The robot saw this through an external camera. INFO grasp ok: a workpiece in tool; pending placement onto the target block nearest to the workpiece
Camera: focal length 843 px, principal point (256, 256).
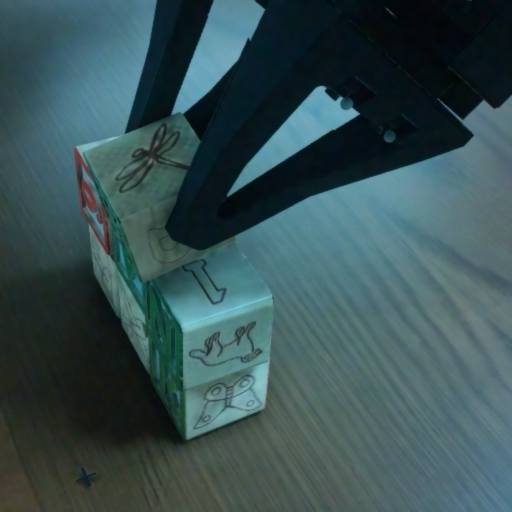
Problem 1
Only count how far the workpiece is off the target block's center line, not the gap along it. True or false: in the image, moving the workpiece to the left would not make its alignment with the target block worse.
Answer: False

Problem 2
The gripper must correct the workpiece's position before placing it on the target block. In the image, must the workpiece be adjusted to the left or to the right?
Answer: To the right
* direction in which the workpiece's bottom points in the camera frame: [0.10, 0.60, 0.79]
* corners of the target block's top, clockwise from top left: (141, 262), (232, 236), (275, 296), (179, 327)

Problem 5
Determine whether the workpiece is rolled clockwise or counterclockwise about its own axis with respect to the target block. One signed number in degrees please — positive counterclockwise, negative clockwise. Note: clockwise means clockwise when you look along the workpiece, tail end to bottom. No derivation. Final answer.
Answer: -1

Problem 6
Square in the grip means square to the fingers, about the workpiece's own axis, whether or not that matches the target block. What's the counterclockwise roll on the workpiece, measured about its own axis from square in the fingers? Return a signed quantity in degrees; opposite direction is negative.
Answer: -1

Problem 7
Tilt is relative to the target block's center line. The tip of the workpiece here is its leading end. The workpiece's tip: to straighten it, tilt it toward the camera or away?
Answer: Toward, by 10°.

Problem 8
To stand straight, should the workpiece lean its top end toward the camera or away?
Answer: away
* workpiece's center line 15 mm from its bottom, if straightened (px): (169, 190)
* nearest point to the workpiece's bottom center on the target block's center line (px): (208, 254)

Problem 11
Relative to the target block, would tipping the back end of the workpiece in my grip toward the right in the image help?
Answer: Yes

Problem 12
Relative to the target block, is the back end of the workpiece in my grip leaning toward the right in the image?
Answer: No
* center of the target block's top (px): (207, 279)
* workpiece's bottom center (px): (170, 230)
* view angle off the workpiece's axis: 40°

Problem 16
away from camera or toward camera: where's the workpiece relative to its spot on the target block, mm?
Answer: away from camera, 10.7 mm

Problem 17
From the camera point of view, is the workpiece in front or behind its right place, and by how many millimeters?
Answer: Behind, 10.7 mm
